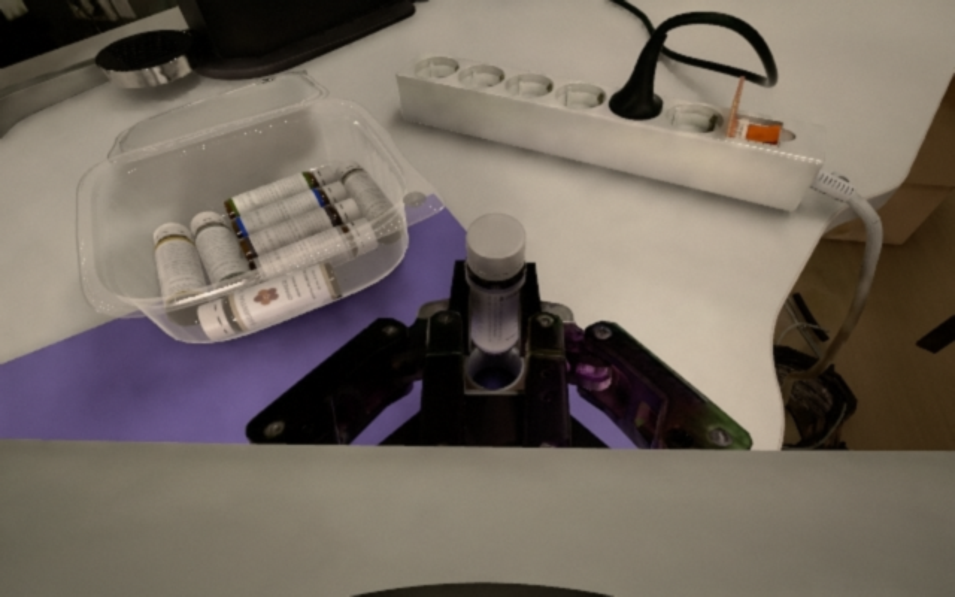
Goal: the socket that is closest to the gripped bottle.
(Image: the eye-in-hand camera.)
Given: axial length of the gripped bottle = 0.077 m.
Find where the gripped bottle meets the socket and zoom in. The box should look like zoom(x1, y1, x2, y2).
zoom(370, 210, 670, 510)
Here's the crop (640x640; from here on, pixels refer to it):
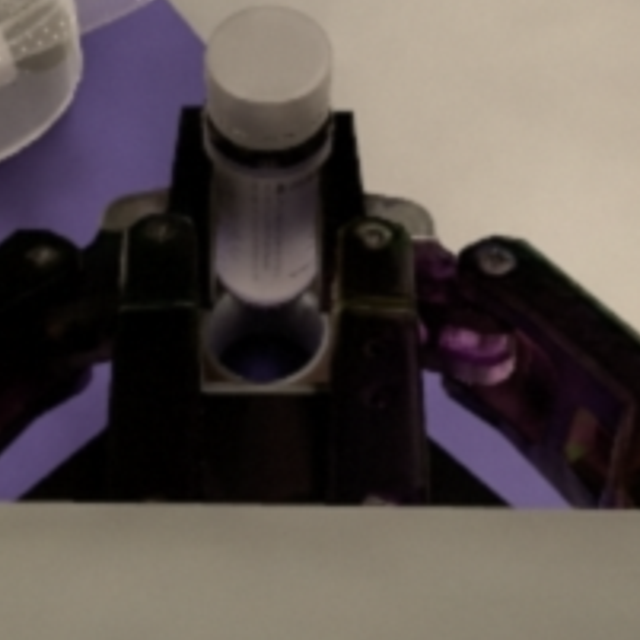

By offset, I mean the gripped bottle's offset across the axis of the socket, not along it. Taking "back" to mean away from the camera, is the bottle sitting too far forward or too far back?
too far back

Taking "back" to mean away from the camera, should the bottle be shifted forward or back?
forward

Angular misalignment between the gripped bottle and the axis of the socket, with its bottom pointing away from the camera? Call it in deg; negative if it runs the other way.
7.1

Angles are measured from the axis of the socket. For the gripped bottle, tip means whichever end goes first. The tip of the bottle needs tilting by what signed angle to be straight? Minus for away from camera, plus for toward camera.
+7.1°

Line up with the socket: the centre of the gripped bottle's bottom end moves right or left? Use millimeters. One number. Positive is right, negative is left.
-0.2

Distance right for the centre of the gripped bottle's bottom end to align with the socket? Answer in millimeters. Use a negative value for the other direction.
-0.2

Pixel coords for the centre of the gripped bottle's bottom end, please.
[266, 265]

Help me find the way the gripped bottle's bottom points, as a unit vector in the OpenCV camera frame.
[0.03, 0.52, 0.85]

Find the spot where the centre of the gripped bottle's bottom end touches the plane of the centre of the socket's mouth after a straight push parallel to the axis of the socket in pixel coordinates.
[266, 295]

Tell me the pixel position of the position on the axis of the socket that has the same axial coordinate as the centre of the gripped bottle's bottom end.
[265, 300]

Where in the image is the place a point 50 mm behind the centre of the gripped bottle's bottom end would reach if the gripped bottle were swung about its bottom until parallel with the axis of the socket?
[264, 117]
